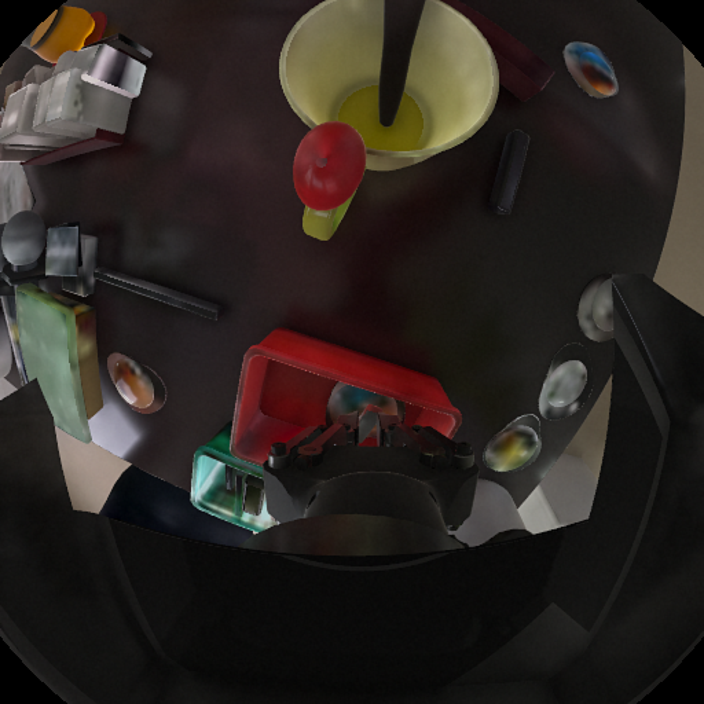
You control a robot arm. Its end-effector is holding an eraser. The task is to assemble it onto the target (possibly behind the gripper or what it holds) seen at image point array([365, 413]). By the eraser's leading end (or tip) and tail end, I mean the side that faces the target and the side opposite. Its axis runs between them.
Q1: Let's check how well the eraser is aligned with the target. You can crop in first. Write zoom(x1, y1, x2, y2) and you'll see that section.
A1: zoom(310, 340, 450, 480)
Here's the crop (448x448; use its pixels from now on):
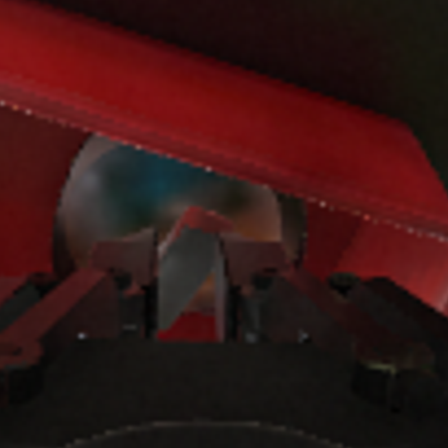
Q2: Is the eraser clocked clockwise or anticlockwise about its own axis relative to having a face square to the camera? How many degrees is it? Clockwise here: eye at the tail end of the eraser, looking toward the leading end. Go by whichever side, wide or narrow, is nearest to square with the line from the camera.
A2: clockwise, 27 degrees
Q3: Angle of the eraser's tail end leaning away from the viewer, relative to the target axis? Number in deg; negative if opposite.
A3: 8
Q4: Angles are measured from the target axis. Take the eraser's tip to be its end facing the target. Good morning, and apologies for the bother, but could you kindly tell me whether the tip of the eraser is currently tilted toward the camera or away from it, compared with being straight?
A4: Toward
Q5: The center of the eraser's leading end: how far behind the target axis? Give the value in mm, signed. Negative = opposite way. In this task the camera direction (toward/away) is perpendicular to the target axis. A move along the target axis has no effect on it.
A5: 0.2
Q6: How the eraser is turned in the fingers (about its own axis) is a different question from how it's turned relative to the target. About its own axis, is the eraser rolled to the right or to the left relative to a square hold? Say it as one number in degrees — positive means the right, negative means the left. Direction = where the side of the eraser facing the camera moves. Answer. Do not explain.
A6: 27
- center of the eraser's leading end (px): (178,257)
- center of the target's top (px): (178,237)
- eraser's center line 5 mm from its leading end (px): (177,272)
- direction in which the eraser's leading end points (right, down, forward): [0.05, -0.51, 0.86]
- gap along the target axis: 8.8 mm
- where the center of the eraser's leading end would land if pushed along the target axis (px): (178,237)
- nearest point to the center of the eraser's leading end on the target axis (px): (178,257)
